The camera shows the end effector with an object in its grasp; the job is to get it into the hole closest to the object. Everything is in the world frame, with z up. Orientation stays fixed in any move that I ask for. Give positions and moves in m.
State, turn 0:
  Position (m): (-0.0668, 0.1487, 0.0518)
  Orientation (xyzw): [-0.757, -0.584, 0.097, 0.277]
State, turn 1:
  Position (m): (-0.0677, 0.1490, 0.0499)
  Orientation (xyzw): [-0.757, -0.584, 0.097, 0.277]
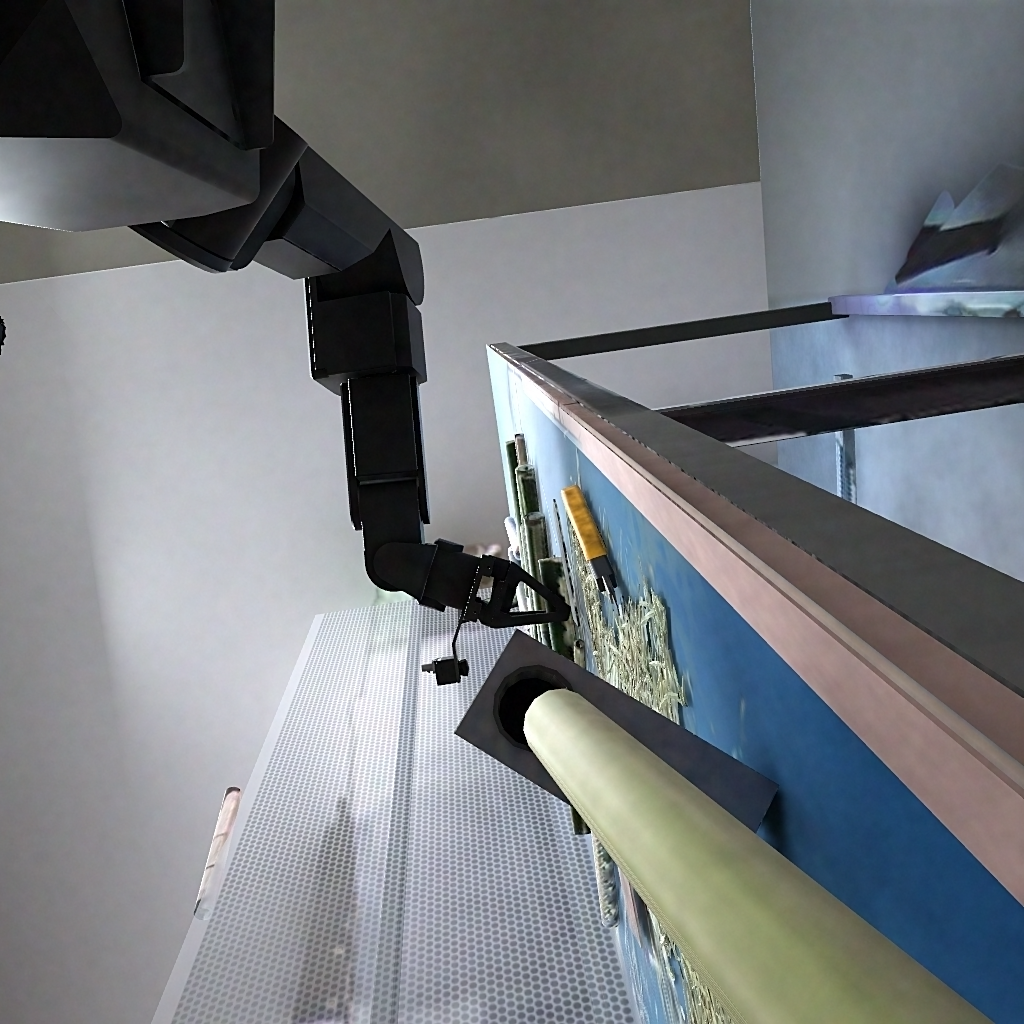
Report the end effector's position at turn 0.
(-0.0668, 0.1487, 0.0518)

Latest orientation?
[-0.757, -0.584, 0.097, 0.277]

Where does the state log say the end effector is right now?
(-0.0677, 0.1490, 0.0499)

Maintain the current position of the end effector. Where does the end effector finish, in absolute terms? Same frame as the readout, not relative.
(-0.0677, 0.1490, 0.0499)
